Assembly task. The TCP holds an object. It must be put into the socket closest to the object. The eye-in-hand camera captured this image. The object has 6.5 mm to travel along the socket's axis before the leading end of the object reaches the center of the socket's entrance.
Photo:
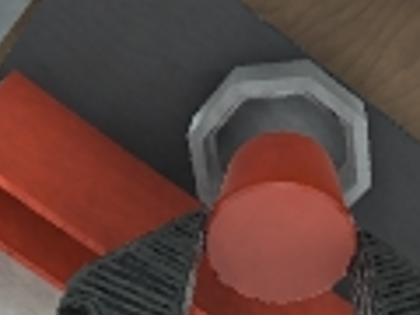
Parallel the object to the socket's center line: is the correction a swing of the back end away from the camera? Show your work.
If it were straight, the object would be seen about 29° from end-on
It's seen about 33° from end-on
Its back end leans 33 - 29 = 4° away from the camera, so its leading end points toward the camera
=> No
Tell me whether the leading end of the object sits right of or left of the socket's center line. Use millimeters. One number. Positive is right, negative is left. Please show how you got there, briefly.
Leading end at (281, 177), socket at (281, 162)
Gap along the axis ≈ 6.5 mm
Pushed straight in, it lands at (281, 167)
Its miss has a component of 0.9 px right
Scale that way ≈ 3.27 px/mm
Offset = 0.9 / 3.27 = 0.3 mm
=> 0.3
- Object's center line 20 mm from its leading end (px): (280, 217)
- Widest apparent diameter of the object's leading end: 108 px
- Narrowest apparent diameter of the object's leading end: 90 px
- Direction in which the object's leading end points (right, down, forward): [0.04, -0.47, 0.88]
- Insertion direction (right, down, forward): [0.04, -0.40, 0.92]
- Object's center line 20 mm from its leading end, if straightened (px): (280, 212)
